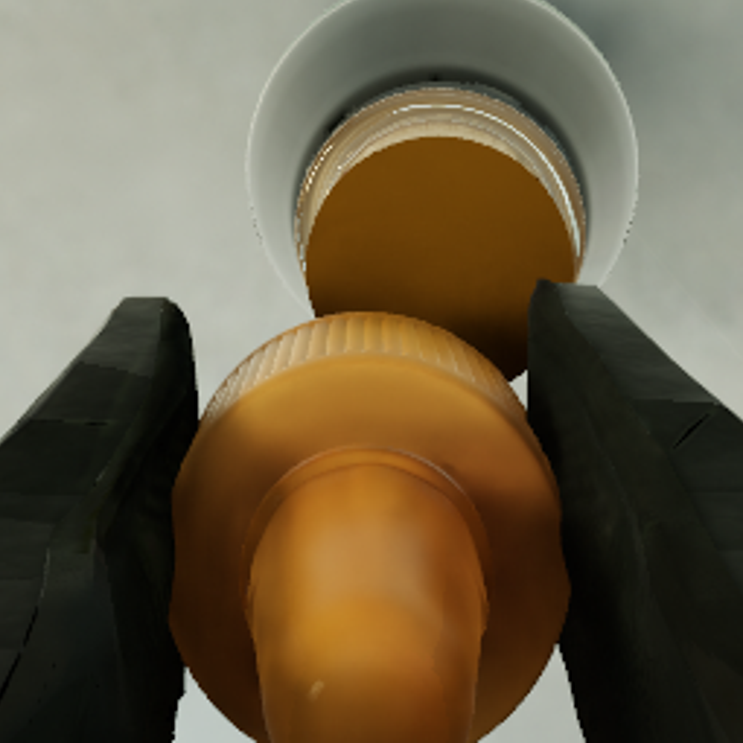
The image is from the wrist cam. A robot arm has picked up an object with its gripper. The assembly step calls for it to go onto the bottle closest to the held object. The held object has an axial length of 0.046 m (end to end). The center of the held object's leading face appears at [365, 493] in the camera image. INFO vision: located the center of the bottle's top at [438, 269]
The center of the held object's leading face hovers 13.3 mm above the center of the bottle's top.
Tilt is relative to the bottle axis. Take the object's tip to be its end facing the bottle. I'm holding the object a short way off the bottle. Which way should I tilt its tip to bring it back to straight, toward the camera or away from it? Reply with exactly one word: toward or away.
toward

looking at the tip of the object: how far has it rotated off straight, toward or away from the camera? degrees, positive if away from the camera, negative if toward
+6°

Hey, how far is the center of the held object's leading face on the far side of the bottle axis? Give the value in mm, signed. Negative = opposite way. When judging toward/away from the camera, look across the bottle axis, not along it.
+17

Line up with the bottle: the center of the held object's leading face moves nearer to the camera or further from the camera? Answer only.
nearer

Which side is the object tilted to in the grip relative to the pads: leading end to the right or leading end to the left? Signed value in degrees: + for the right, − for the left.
+1

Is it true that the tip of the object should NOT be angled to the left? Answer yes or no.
yes

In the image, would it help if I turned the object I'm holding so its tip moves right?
Yes

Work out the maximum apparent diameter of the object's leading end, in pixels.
368 px

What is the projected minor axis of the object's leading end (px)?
360 px

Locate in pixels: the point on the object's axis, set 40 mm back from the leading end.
[368, 688]

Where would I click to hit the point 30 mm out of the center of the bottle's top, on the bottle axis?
[437, 355]

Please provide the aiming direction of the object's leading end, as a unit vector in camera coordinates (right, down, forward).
[0.00, 0.05, 1.00]

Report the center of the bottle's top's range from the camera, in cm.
13.2 cm

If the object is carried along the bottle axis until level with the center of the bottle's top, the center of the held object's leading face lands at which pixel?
[373, 441]

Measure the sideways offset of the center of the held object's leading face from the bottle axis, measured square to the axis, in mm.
18 mm
